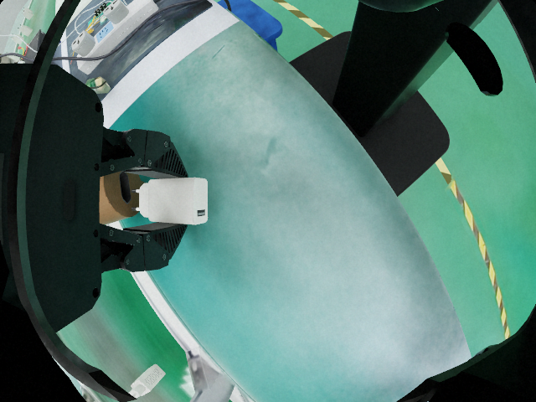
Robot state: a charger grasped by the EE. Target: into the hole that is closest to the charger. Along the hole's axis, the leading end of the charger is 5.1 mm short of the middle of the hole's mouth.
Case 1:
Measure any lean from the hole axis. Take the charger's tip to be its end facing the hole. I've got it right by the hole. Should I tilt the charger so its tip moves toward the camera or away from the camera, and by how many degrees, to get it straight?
Tip toward the camera, 11°
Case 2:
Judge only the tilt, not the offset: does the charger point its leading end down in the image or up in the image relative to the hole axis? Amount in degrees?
up, 12°
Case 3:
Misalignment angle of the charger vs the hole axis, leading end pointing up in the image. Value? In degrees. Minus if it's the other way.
12
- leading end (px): (131, 199)
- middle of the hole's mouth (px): (125, 186)
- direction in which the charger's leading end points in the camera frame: [-0.97, -0.01, 0.25]
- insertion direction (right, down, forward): [-0.96, 0.24, 0.13]
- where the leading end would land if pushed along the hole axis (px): (128, 201)
